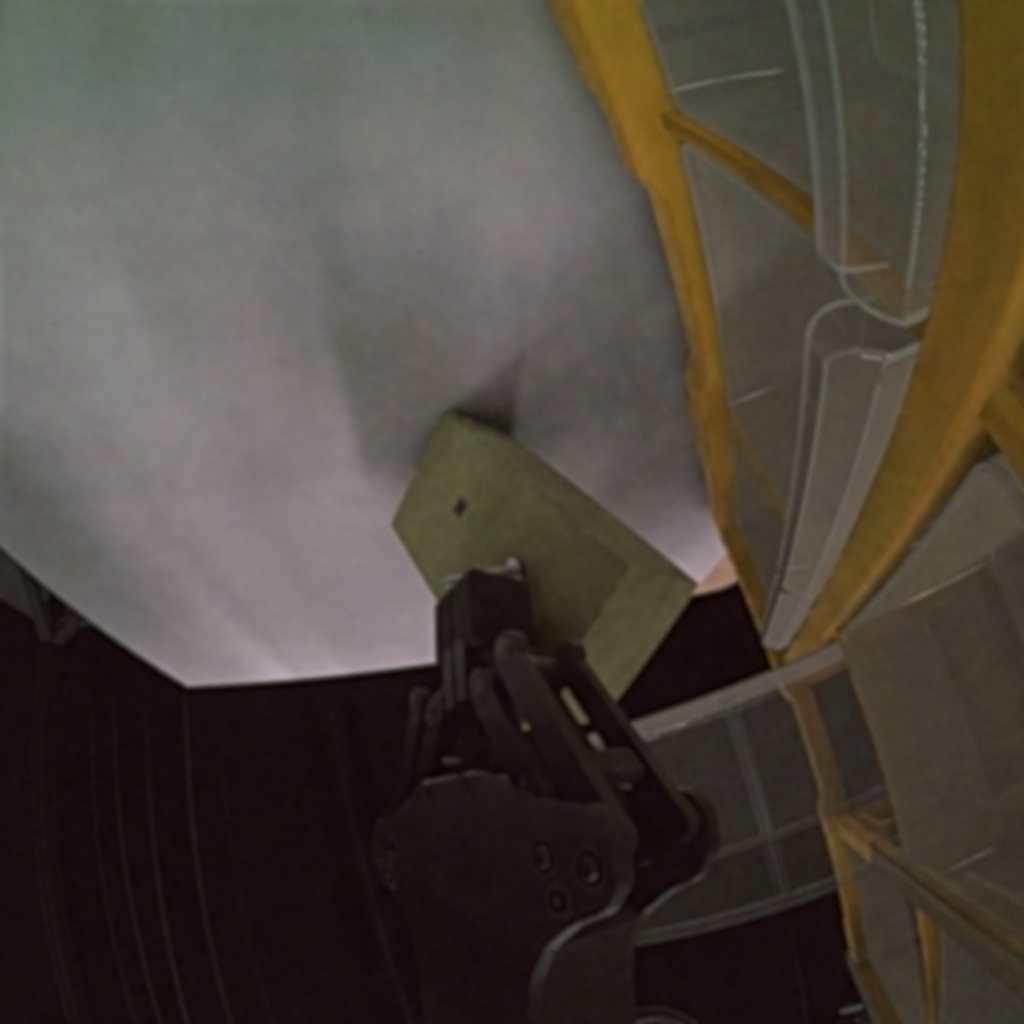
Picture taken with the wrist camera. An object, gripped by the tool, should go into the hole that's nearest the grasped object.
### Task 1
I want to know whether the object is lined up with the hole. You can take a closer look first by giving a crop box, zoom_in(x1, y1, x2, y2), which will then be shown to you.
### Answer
zoom_in(430, 470, 580, 620)
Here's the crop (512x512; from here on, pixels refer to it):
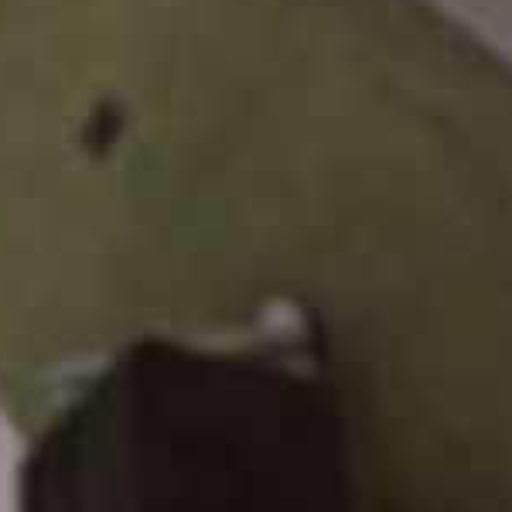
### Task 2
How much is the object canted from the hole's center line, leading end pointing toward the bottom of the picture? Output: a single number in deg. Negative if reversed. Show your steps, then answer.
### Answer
Leading end at (286, 344)
20 mm back along its center line: (83, 382)
If it were straight, that would be at (78, 304)
The difference has a component of 75.5 px toward the bottom of the picture
At about 13.92 px/mm, that's 75.5 / 13.92 = 5.4 mm
Its tail end leans asin(5.4 / 20) = 16° that way, so its leading end points toward the top of the picture
Answer: -16
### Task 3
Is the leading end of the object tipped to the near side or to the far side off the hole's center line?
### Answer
Far side
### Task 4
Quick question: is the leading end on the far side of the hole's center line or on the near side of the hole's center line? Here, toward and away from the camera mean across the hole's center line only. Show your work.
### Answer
Leading end at (286, 344), hole at (295, 354)
Gap along the axis ≈ 3.1 mm
Pushed straight in, it lands at (315, 349)
Its miss has a component of 18.6 px to the near side
Scale that way ≈ 8.21 px/mm
Offset = 18.6 / 8.21 = 2.3 mm
Answer: Near side
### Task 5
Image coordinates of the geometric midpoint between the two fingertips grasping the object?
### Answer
(164, 329)
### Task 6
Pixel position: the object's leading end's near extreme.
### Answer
(315, 348)
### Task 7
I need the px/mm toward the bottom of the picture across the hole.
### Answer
12.3
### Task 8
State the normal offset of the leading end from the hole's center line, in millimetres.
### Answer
2.4 mm
